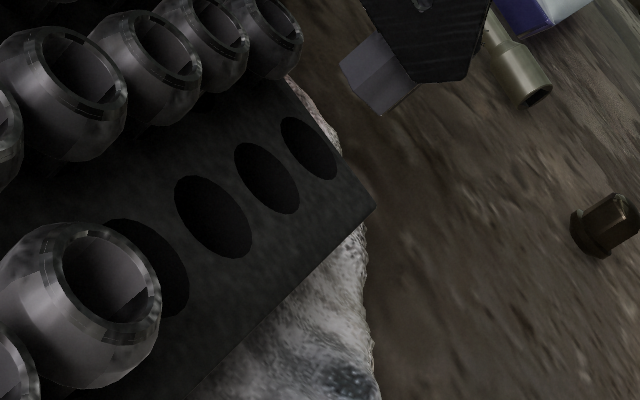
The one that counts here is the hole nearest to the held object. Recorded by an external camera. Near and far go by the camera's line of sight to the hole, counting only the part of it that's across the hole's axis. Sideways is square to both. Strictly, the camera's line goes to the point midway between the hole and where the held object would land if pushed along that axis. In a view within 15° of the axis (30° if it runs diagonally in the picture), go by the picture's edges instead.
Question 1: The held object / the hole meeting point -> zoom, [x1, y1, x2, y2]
[230, 40, 440, 250]
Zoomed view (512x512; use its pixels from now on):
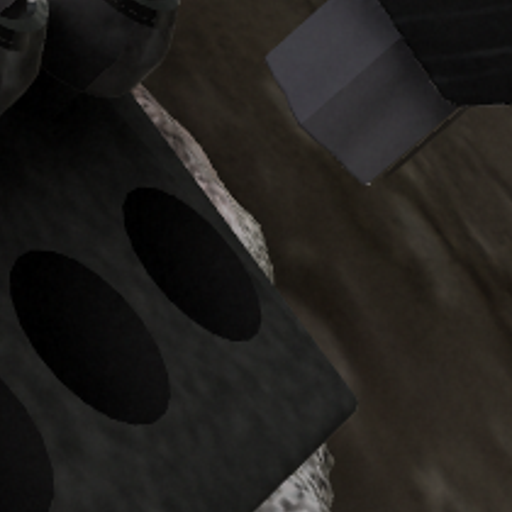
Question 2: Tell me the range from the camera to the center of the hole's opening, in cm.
20.6 cm
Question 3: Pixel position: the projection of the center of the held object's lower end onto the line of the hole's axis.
(332, 145)
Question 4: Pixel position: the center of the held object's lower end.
(326, 119)
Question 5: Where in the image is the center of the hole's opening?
(192, 264)
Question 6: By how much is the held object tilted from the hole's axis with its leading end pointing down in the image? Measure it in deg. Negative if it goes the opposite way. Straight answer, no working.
0
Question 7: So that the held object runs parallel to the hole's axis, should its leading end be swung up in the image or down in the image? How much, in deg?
0 degrees
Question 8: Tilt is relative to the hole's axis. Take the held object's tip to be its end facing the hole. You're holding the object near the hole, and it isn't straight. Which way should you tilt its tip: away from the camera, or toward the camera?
away
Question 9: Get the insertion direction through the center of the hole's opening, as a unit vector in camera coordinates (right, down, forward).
[-0.69, 0.55, 0.46]
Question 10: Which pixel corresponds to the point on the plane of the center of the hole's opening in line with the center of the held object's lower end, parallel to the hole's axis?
(188, 237)
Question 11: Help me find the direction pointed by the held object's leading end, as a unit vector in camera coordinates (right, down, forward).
[-0.71, 0.58, 0.39]
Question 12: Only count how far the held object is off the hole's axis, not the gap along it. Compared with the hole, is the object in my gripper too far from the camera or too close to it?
It's too far from the camera.
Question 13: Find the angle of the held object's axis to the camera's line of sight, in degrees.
74
